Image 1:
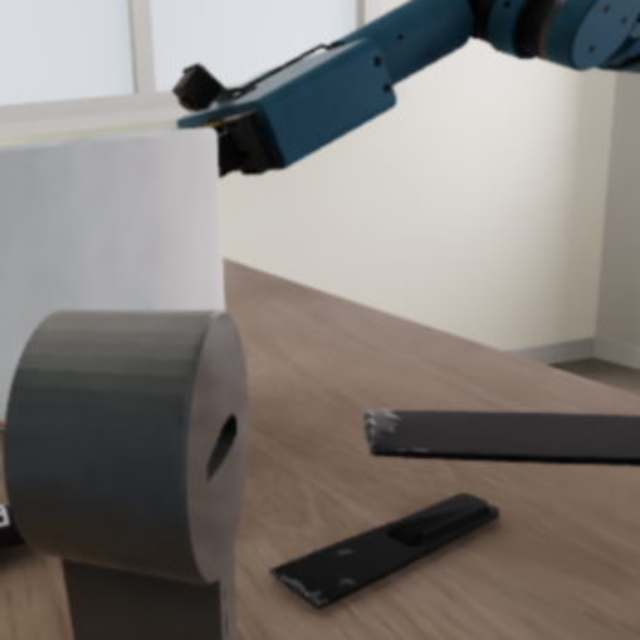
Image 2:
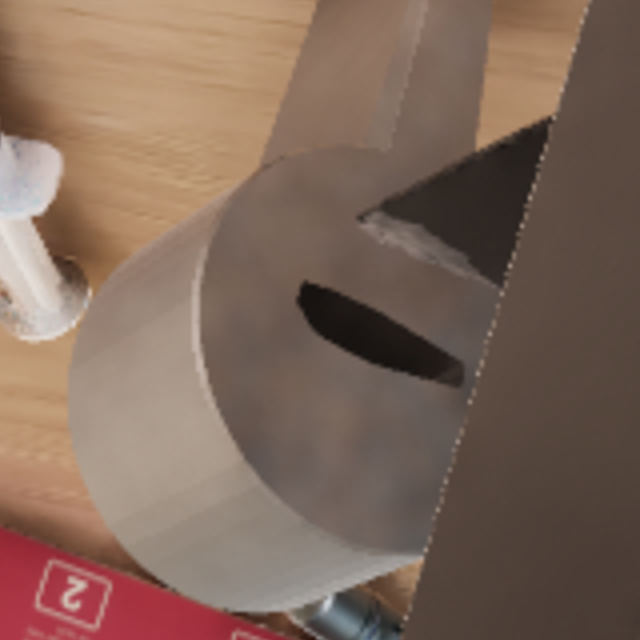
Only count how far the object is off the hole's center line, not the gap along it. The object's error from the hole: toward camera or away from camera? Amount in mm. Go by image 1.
Away from camera, 5.9 mm.
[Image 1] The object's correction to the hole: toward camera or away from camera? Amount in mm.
Toward camera, 5.9 mm.
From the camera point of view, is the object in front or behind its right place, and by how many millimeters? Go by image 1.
Behind, 5.9 mm
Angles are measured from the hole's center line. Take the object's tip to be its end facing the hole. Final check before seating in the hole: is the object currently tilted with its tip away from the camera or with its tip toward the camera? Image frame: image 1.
It is tilted with its tip 2° away from the camera.
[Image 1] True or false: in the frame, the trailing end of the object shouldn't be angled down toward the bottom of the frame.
False
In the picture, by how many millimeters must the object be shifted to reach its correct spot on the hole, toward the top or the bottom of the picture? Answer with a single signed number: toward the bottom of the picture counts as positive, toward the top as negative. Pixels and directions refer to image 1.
+3.5 mm
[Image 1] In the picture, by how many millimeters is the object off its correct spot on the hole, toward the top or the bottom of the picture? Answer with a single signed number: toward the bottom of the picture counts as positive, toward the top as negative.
-3.5 mm
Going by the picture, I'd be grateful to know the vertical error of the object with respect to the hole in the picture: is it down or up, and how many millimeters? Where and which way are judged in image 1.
Up, 3.5 mm
